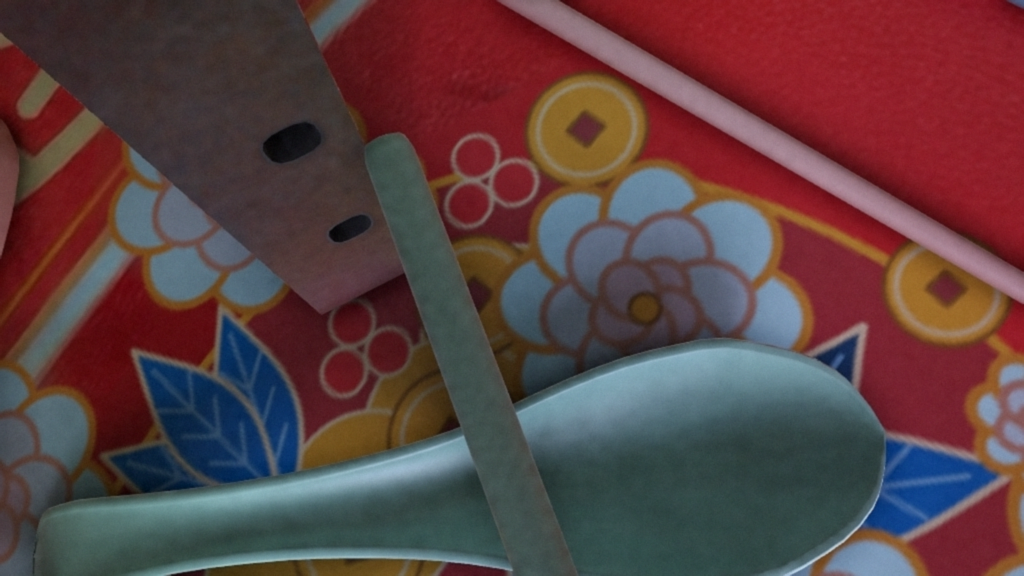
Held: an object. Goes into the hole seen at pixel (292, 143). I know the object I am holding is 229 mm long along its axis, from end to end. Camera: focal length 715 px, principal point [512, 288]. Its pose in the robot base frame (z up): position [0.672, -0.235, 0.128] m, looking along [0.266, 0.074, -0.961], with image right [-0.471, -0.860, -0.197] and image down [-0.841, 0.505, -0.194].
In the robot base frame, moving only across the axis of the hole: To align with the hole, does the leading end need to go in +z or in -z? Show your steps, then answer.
Move right ≈ -9.7 mm, along [0.00, -0.98, -0.20]
Move away from the camera ≈ -1.6 mm, along [0.00, 0.20, -0.98]
z: -9.7 × -0.2 + -1.6 × -0.98 = 3.5 mm
So: +z

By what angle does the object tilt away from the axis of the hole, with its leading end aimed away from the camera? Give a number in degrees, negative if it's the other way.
-2

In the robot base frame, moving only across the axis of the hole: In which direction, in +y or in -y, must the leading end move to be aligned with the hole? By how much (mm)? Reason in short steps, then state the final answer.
Move right ≈ -9.7 mm, along [0.00, -0.98, -0.20]
Move away from the camera ≈ -1.6 mm, along [0.00, 0.20, -0.98]
y: -9.7 × -0.98 + -1.6 × 0.2 = 9.2 mm
So: +y, 9.2 mm

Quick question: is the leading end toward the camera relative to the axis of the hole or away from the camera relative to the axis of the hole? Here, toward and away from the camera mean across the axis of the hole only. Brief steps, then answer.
Leading end at [384, 140], hole at [292, 143]
Gap along the axis ≈ 3.9 mm
Pushed straight in, it lands at [370, 114]
Its miss has a component of 7.5 px away from the camera
Scale that way ≈ 4.79 px/mm
Offset = 7.5 / 4.79 = 1.6 mm
So: Away

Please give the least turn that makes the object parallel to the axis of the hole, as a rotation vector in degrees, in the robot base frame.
[0, 1, 7]

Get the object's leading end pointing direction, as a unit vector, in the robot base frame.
[0.99, -0.13, 0.02]

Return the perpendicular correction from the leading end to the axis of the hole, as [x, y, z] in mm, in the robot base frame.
[0.0, 9.2, 3.5]

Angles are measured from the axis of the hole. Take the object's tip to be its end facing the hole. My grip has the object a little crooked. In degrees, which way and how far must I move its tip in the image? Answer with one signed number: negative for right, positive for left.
7°

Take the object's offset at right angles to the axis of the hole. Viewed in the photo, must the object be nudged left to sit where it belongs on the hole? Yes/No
Yes
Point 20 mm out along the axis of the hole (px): [364, 287]
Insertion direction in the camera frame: [-0.47, -0.84, 0.27]
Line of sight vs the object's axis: 62°
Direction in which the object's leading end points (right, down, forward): [-0.36, -0.90, 0.24]
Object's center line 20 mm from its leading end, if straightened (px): [460, 281]
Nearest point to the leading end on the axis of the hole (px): [305, 169]
